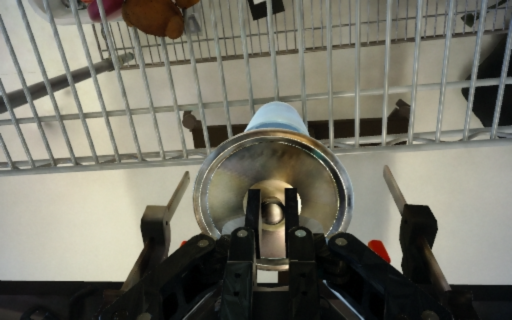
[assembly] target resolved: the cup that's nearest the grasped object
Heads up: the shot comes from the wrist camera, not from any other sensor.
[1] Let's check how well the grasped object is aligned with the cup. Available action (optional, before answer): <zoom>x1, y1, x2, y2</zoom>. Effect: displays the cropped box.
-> <zoom>190, 60, 430, 300</zoom>
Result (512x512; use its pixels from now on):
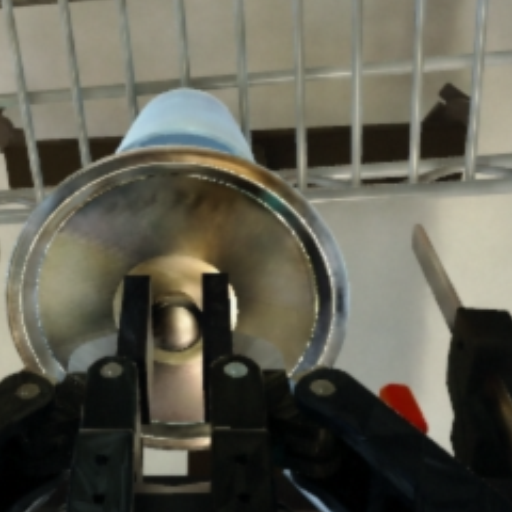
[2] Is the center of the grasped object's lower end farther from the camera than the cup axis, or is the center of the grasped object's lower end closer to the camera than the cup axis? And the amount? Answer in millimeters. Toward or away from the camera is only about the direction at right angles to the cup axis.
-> farther, 26.9 mm
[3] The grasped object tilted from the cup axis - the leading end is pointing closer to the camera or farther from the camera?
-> farther
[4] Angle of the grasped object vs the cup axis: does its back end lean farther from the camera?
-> no
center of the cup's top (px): (180, 211)
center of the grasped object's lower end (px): (175, 304)
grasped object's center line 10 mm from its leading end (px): (174, 321)
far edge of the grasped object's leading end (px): (165, 426)
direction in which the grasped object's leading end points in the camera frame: [0.06, -0.35, 0.93]
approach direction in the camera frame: [0.08, -0.42, 0.90]
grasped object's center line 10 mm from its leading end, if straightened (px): (173, 323)
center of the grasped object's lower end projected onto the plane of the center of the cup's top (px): (176, 292)
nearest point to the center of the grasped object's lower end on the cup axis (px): (180, 221)
